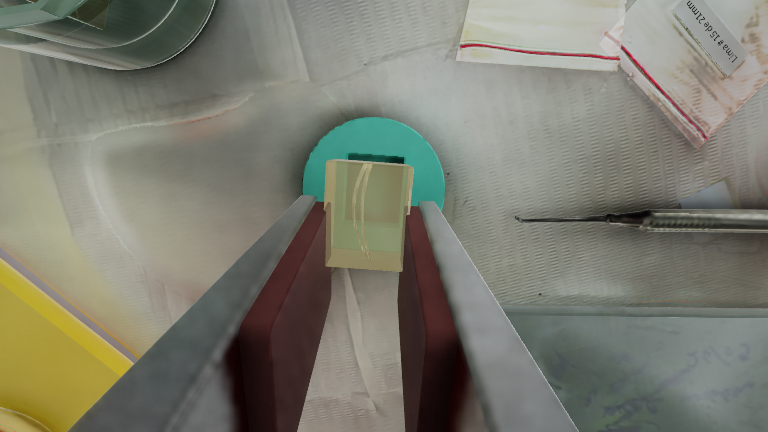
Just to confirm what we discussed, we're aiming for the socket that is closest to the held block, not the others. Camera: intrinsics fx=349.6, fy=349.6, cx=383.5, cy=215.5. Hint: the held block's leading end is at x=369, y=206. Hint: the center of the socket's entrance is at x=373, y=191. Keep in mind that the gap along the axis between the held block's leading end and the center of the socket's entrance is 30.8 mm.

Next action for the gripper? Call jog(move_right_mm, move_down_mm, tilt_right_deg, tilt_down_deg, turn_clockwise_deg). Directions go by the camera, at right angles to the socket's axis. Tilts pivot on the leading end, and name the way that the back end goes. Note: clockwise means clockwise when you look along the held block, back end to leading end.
jog(-0.1, 0.2, 0, 1, 0)
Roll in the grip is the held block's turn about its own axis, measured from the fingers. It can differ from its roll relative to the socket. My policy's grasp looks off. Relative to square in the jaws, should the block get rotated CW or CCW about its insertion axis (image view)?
CCW
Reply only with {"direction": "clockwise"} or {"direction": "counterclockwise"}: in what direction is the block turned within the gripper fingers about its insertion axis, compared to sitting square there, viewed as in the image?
{"direction": "clockwise"}
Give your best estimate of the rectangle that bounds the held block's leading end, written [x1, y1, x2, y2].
[331, 158, 409, 252]
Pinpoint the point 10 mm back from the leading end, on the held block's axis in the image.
x=367, y=214
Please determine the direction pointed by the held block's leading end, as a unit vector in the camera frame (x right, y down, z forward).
[0.00, -0.17, 0.98]
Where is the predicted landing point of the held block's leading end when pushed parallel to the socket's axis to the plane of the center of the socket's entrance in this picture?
x=373, y=190
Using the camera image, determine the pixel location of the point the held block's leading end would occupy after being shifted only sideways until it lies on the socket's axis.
x=369, y=207
